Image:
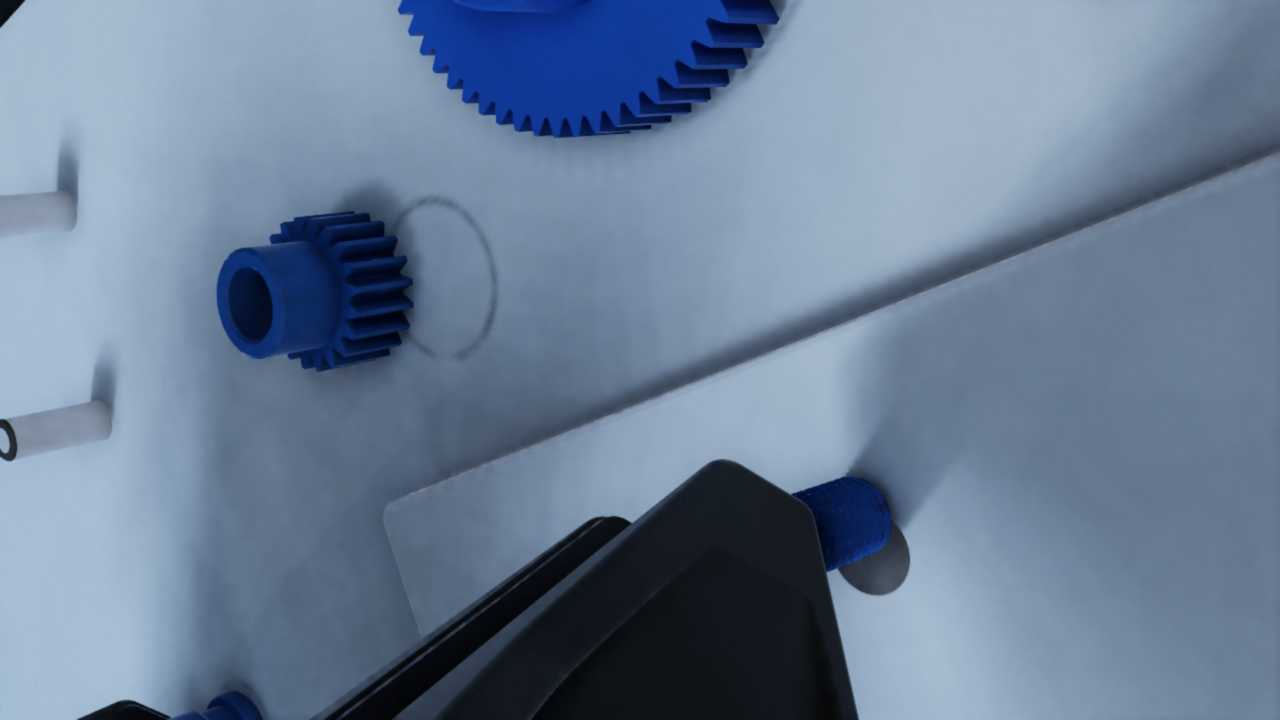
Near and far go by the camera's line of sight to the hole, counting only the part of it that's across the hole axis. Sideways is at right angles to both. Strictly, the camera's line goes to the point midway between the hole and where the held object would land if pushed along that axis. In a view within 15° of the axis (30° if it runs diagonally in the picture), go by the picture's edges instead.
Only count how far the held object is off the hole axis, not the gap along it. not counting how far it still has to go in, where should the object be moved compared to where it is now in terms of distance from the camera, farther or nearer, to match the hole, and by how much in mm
farther, 2.1 mm
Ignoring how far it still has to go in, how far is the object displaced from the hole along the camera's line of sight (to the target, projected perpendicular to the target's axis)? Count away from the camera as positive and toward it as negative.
-2.1 mm
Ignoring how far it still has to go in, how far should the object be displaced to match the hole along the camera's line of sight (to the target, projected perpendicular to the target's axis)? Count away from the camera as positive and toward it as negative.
+2.1 mm
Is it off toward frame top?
Yes
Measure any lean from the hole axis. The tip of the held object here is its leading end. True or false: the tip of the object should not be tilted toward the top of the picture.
False
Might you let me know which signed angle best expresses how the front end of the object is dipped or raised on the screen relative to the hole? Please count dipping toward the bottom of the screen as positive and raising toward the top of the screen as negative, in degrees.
+3°
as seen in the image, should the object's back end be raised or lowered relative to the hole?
it should be lowered.
